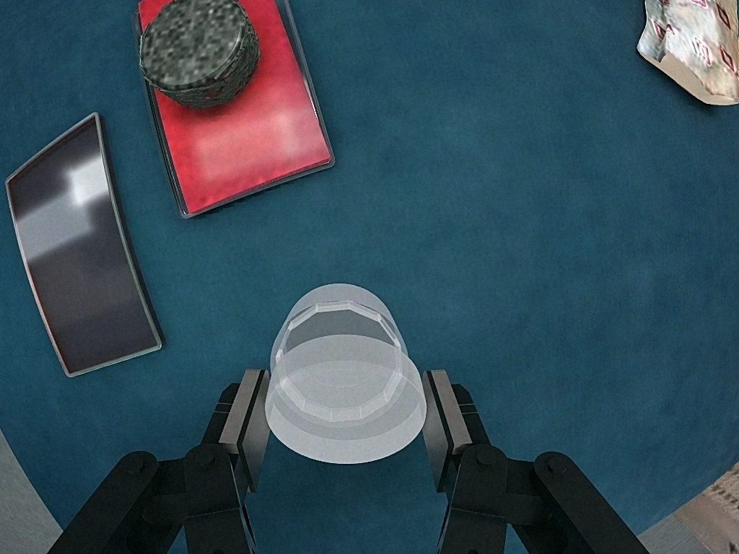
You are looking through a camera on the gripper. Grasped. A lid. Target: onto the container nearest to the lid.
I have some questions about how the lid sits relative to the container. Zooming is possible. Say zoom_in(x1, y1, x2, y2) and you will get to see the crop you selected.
zoom_in(190, 220, 480, 510)
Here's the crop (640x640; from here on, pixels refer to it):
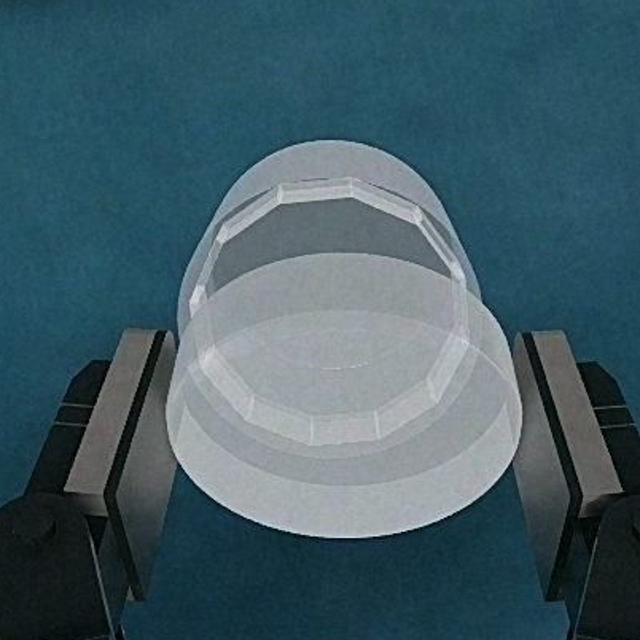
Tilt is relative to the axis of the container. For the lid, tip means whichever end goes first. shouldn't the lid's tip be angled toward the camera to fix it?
no
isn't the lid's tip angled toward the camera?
yes
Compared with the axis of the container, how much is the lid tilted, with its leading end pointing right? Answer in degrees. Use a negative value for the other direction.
+1
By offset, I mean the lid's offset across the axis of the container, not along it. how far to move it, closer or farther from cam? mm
closer, 7.0 mm
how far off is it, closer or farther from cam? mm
farther, 7.0 mm
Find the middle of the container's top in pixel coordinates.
(329, 325)
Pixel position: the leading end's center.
(344, 385)
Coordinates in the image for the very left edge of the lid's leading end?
(177, 380)
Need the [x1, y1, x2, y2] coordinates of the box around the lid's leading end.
[176, 252, 511, 486]
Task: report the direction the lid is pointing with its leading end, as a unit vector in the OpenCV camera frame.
[-0.05, -0.47, 0.88]
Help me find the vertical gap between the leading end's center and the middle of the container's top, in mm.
8.9 mm
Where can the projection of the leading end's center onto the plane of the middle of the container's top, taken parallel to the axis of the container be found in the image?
(343, 362)
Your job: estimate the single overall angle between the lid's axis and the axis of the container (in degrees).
19°
